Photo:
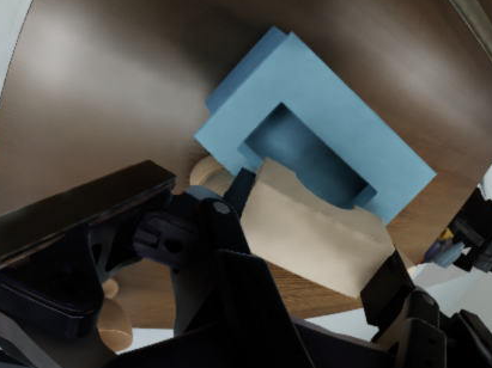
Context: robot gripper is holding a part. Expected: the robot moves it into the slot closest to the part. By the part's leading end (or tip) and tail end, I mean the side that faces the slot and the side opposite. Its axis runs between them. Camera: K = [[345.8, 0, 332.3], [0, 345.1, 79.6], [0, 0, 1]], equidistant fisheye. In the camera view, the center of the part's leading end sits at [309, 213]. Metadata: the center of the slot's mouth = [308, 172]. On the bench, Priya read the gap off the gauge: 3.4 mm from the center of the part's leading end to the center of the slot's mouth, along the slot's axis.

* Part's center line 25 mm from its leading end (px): [309, 241]
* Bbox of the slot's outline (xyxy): [235, 101, 378, 235]
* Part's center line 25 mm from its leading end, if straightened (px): [309, 238]
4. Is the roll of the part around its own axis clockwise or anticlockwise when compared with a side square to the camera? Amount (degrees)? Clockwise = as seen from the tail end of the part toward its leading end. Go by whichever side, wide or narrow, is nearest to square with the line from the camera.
Clockwise, 31°
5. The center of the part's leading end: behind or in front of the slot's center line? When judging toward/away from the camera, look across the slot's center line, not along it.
Behind
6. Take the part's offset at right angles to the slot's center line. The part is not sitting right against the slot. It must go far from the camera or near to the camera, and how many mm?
Near to the camera, by 19.2 mm.
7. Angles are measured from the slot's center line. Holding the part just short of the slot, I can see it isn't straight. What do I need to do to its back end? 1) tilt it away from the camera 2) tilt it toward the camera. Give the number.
2
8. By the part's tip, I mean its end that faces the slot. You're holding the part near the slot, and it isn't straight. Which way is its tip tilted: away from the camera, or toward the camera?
toward
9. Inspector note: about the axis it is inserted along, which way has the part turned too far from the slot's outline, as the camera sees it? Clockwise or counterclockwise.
counterclockwise
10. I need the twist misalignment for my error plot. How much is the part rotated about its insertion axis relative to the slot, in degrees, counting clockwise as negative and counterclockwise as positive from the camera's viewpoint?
13°
